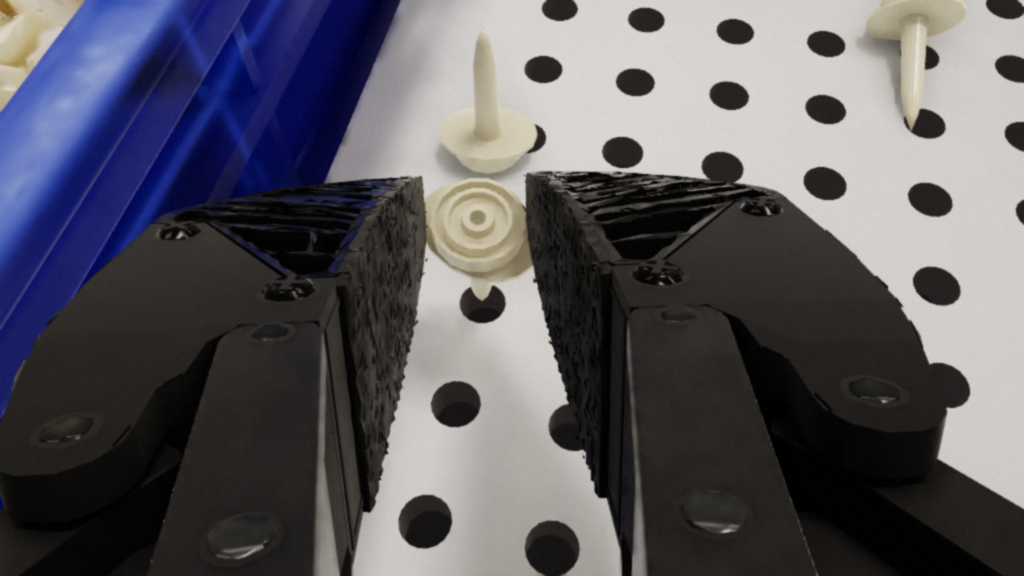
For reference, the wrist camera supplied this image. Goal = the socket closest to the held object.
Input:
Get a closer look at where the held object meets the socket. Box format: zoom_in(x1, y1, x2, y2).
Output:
zoom_in(430, 200, 570, 340)
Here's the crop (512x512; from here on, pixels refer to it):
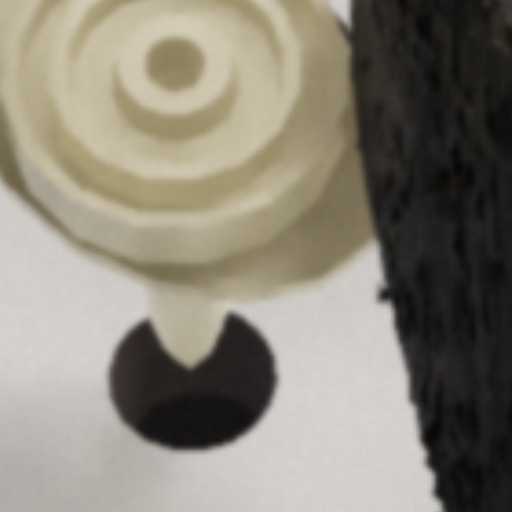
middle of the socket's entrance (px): (192, 376)
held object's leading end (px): (190, 369)
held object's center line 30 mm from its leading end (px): (179, 144)
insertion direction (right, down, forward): [0.01, 0.51, 0.86]
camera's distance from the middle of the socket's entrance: 17.7 cm
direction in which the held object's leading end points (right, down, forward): [-0.01, 0.40, 0.92]
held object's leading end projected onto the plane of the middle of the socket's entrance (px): (191, 375)

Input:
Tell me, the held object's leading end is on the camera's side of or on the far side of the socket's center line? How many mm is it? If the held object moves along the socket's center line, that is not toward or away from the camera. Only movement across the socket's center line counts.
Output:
0 mm

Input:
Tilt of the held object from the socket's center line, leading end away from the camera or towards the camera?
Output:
away

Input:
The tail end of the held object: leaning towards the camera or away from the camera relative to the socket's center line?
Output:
towards
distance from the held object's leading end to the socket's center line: 0 mm
